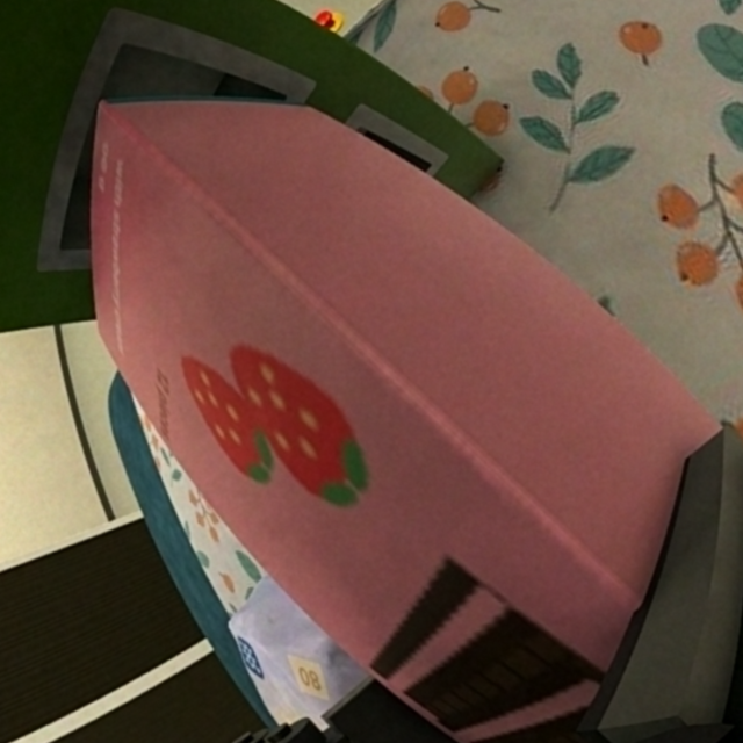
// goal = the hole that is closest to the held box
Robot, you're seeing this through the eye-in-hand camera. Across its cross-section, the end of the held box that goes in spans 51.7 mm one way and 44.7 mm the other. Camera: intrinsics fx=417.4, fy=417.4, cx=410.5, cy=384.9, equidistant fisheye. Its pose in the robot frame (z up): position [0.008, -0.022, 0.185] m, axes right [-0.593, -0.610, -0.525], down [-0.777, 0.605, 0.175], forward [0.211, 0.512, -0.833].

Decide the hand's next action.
Tilt the held box's back end 9 degrees left, pivoting on its leading end. Turn it 12 degrees clockwise, as seen from its back end. Then push it straight in.
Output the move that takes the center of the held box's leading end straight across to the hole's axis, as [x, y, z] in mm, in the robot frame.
[0.0, -0.4, -0.3]
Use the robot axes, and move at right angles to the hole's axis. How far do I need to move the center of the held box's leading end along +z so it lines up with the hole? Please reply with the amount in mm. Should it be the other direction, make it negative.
-0.3
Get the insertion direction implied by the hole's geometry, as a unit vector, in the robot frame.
[1.00, 0.00, 0.00]
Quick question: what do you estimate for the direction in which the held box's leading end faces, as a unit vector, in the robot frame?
[0.99, 0.13, 0.09]
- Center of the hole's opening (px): [166, 165]
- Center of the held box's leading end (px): [188, 211]
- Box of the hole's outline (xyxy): [57, 42, 289, 251]
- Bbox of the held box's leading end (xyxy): [95, 98, 302, 333]
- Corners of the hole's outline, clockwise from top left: [122, 42], [289, 95], [203, 250], [57, 251]
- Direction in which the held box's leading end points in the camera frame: [-0.71, -0.67, 0.20]
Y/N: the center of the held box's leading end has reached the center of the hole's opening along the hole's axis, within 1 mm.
No
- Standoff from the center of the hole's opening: 20.1 mm
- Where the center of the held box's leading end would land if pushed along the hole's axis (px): [164, 166]
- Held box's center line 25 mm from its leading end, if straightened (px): [232, 289]
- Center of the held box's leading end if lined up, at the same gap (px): [189, 209]
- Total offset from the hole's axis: 0.5 mm
